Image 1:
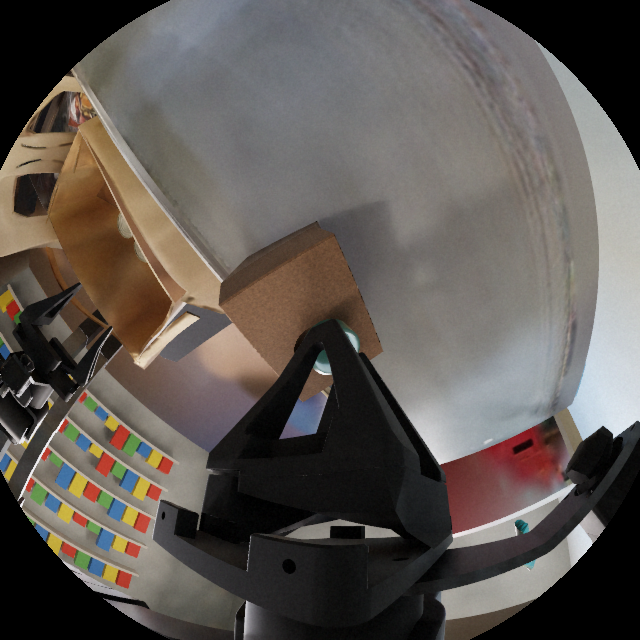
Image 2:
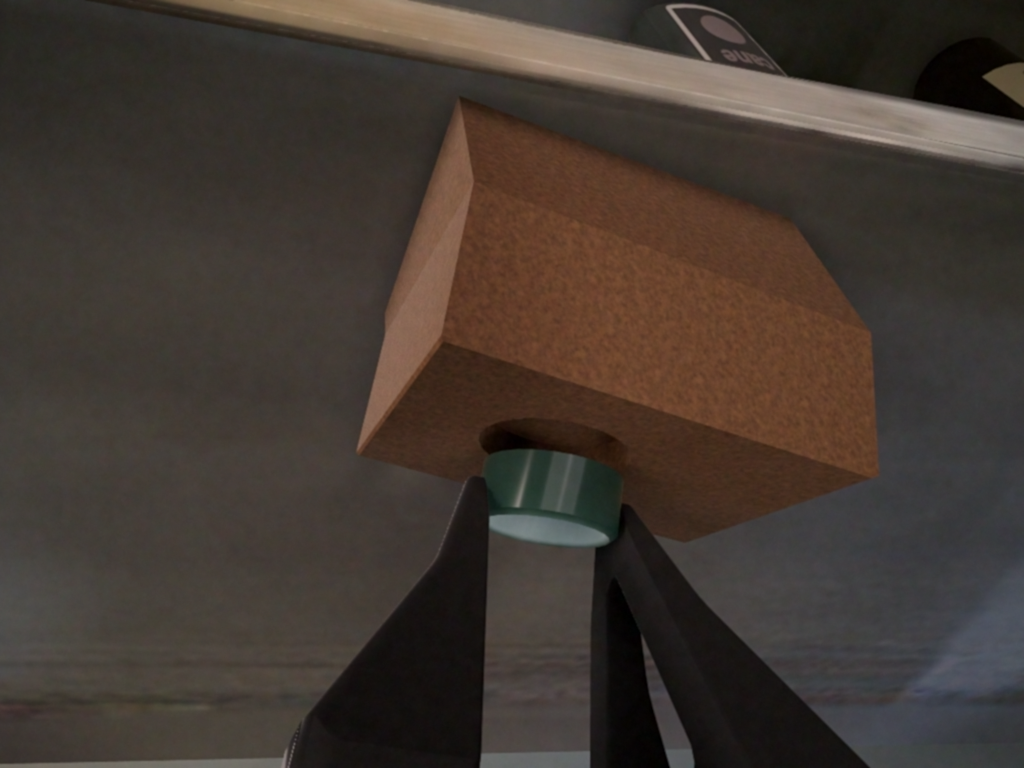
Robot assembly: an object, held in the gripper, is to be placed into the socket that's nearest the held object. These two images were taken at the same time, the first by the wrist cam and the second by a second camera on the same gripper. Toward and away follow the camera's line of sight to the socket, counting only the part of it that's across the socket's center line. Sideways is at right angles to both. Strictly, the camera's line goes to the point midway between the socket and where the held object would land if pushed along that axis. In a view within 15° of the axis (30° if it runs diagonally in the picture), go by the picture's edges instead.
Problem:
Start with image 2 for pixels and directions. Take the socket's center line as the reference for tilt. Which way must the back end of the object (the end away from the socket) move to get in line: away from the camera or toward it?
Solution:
Toward it
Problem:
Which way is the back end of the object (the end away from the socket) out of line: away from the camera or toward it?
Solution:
Away from the camera
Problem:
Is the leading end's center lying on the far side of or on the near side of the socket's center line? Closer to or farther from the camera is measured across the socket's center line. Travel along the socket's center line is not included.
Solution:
Far side
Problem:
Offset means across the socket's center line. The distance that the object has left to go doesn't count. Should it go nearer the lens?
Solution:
Yes
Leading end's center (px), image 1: (327, 342)
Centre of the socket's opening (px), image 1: (320, 346)
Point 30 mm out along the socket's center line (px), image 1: (341, 381)
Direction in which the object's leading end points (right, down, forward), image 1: [-0.38, -0.41, 0.83]
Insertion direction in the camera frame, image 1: [-0.33, -0.46, 0.83]
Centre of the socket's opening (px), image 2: (554, 450)
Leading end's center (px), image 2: (553, 472)
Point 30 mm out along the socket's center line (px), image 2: (533, 606)
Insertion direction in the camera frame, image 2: [0.14, -0.89, 0.44]
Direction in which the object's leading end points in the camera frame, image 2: [0.15, -0.91, 0.37]
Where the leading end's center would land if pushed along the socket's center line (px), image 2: (554, 460)
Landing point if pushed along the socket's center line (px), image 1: (325, 339)
